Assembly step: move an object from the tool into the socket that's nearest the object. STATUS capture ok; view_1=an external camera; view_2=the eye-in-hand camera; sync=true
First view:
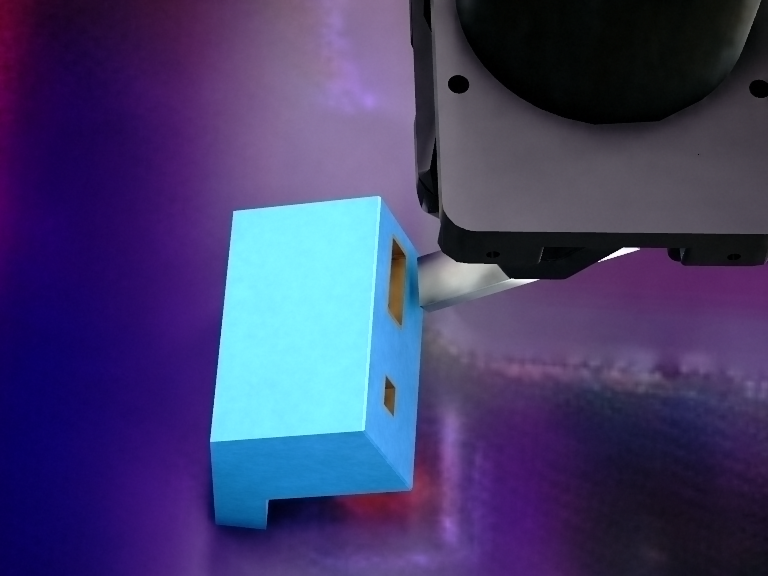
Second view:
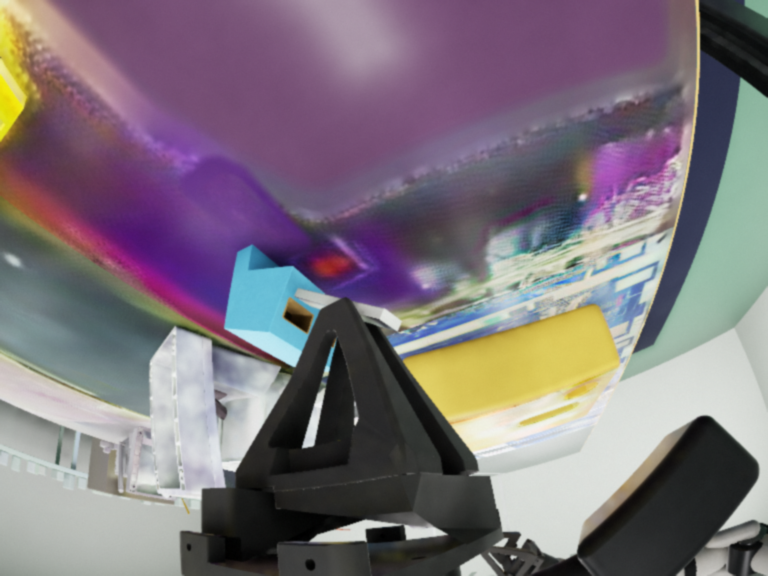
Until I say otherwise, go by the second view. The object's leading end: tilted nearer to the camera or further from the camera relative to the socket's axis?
further
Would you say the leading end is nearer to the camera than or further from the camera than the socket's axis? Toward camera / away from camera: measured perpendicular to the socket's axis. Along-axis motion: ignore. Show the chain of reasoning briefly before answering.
The second view: leading end at (305, 297), socket at (298, 316)
The first view: leading end at (423, 284), socket at (397, 281)
Let g be the gap along the axis, d the offset away from the second view's camera, and s the offset downward in the second view
s ≈ -9.1 mm
In the second view it looks 3.0 mm out along the axis: 0.72 g + 0.69 d + 0.02 s = 3.0
In the first view it looks 1.3 mm across the axis (down is positive): 1.0 d - 0.02 s = 1.3
Solving: g = 3.3 mm, d = 1.1 mm
=> further
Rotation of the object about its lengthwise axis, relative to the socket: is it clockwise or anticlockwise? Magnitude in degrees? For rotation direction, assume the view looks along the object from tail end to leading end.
4° anticlockwise
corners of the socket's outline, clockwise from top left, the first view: (393, 236), (406, 256), (401, 327), (388, 308)
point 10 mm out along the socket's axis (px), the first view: (438, 278)
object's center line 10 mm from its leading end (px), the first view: (460, 273)
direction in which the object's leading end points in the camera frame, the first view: [-0.85, 0.26, 0.46]
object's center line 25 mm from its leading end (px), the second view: (339, 306)
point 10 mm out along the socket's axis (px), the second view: (313, 316)
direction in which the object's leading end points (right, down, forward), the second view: [-0.75, -0.14, 0.65]
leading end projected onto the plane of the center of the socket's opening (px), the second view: (300, 297)
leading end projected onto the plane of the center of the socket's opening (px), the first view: (409, 286)
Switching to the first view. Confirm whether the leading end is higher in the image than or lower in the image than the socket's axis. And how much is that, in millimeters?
1.2 mm lower
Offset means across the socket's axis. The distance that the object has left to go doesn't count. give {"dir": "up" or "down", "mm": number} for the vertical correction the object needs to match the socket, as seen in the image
{"dir": "up", "mm": 1.2}
